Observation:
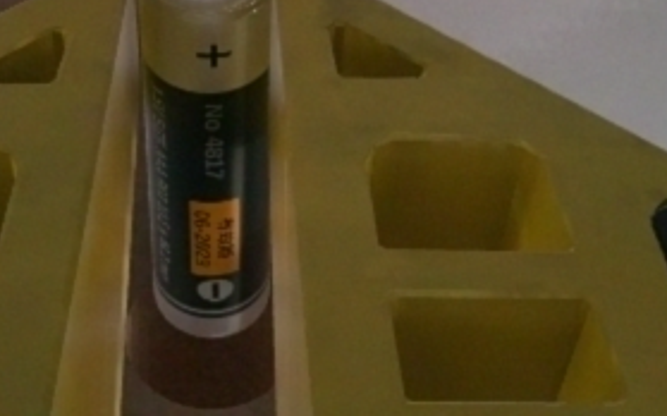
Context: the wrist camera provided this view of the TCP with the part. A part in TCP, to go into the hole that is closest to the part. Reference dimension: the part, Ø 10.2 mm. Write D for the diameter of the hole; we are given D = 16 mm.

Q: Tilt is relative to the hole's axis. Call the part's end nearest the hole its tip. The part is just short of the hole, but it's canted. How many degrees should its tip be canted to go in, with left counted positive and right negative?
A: +1.5°

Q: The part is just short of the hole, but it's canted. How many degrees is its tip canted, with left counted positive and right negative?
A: -1.5°

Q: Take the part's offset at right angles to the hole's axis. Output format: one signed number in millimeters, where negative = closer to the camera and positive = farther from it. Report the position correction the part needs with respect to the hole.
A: 2.0

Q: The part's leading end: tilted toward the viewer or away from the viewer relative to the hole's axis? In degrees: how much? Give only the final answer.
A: away, 4.0°

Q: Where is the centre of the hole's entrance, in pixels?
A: (211, 333)

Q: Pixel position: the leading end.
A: (212, 290)

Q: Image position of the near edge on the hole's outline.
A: (208, 409)

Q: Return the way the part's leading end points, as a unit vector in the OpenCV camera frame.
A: [-0.01, 0.75, 0.66]

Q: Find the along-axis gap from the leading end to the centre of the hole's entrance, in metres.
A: 0.0089 m

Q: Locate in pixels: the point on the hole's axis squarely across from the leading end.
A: (213, 272)

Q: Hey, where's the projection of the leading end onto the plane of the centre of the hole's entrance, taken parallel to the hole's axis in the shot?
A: (209, 351)

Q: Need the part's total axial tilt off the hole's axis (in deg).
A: 4.3°
